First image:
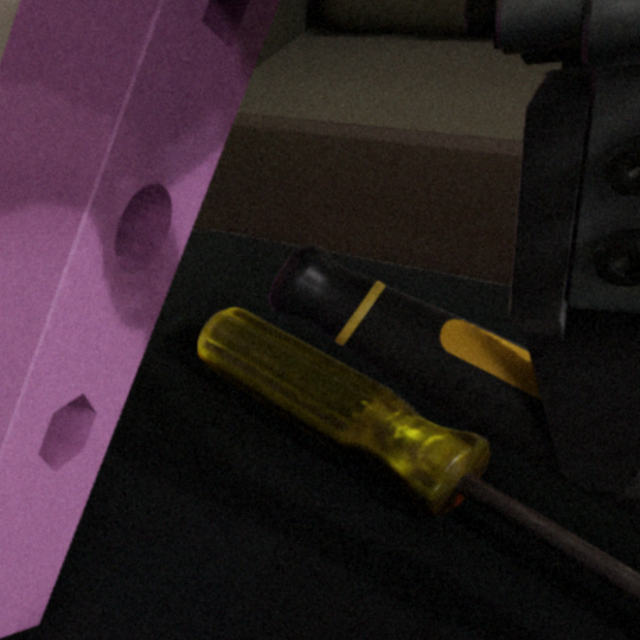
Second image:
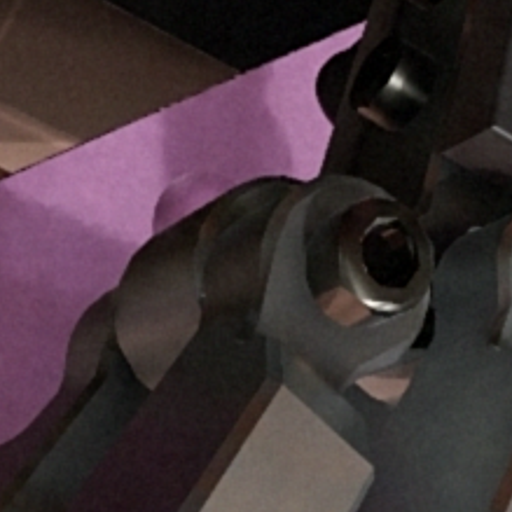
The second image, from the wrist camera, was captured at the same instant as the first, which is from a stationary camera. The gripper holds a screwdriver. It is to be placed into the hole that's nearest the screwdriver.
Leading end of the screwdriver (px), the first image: [282, 271]
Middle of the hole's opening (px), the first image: [144, 229]
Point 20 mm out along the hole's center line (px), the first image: [235, 258]
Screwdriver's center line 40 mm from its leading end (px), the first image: [515, 399]
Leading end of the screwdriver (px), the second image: [352, 121]
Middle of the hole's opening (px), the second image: [216, 241]
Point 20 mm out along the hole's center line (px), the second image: [328, 175]
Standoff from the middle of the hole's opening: 27.2 mm
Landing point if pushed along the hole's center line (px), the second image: [197, 215]
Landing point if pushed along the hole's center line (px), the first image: [155, 231]
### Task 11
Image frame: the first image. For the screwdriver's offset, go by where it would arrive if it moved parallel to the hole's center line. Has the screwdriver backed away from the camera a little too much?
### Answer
Yes
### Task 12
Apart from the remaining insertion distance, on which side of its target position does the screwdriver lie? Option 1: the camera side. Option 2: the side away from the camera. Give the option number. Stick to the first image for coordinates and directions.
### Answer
2
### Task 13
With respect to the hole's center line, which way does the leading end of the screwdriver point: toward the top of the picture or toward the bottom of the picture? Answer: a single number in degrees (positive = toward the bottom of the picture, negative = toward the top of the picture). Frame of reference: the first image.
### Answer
-12
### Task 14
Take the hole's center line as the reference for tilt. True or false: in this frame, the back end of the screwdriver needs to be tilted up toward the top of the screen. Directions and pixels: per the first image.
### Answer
True
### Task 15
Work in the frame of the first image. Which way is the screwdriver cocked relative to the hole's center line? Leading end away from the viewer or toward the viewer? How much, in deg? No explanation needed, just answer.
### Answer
Toward, 16°
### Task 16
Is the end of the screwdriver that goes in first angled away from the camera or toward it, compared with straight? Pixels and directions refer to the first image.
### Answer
toward
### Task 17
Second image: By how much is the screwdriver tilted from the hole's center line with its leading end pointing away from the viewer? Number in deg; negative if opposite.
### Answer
-11
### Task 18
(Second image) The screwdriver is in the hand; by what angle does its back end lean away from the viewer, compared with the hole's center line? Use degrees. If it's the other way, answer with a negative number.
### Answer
+11
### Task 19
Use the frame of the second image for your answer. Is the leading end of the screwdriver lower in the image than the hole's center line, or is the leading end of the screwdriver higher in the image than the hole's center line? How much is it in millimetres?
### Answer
Higher, 3.9 mm
